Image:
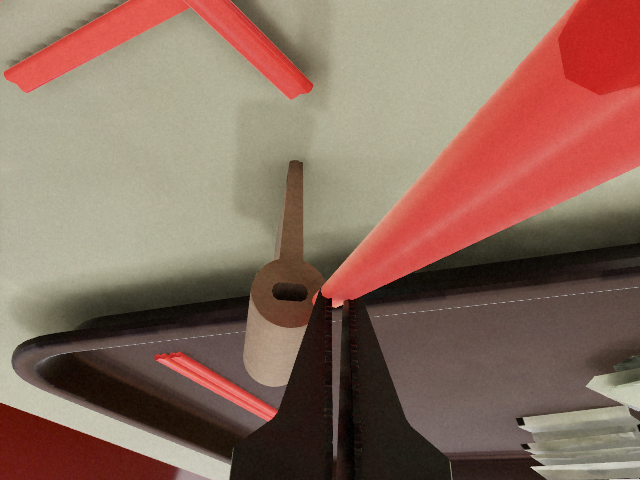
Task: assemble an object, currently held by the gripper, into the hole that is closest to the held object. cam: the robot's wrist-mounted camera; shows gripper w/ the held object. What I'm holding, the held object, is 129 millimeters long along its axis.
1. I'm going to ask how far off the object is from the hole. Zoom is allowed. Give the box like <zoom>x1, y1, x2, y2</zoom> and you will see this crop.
<zoom>240, 220, 420, 400</zoom>
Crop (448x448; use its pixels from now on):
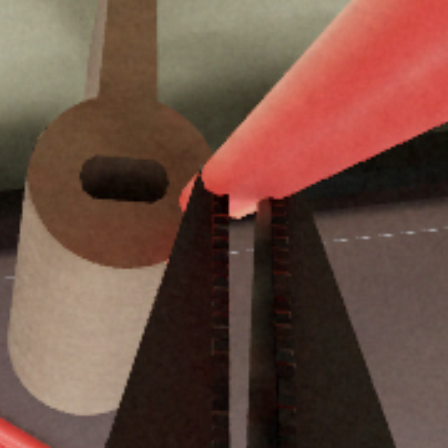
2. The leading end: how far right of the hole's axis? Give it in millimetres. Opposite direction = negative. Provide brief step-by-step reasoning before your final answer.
Leading end at [215, 201], hole at [124, 179]
Gap along the axis ≈ 1.5 mm
Pushed straight in, it lands at [213, 208]
Its miss has a component of 93.5 px right
Scale that way ≈ 11.1 px/mm
Offset = 93.5 / 11.1 = 8.4 mm
Answer: 8.4
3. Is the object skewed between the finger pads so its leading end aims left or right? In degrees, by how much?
right, 1 degree
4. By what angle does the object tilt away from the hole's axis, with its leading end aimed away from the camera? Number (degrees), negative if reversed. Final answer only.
21
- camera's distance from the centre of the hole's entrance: 14.4 cm
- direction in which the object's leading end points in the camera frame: [-0.06, 0.15, 0.99]
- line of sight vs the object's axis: 5 degrees
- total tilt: 21 degrees
